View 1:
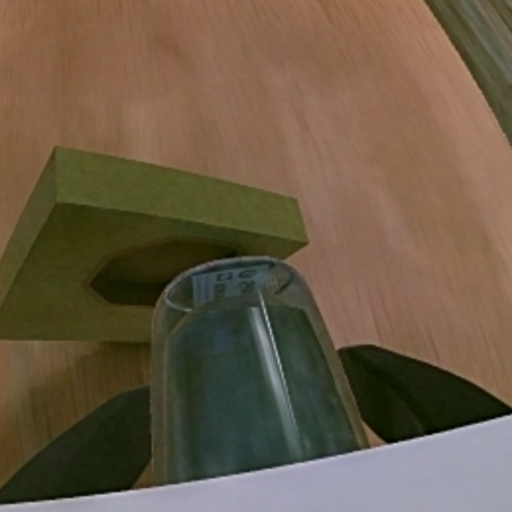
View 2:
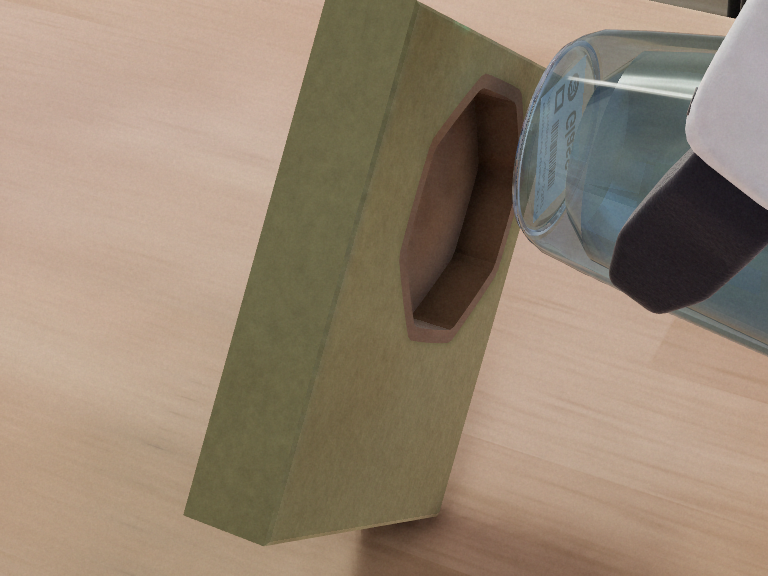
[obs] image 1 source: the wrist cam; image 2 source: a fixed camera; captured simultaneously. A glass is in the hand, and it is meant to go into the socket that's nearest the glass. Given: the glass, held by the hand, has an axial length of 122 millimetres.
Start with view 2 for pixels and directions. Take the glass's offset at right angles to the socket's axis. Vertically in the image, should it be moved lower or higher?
Lower
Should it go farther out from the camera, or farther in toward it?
Farther in toward the camera, 11 mm.
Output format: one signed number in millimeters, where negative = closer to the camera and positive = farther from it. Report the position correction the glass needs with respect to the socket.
-11
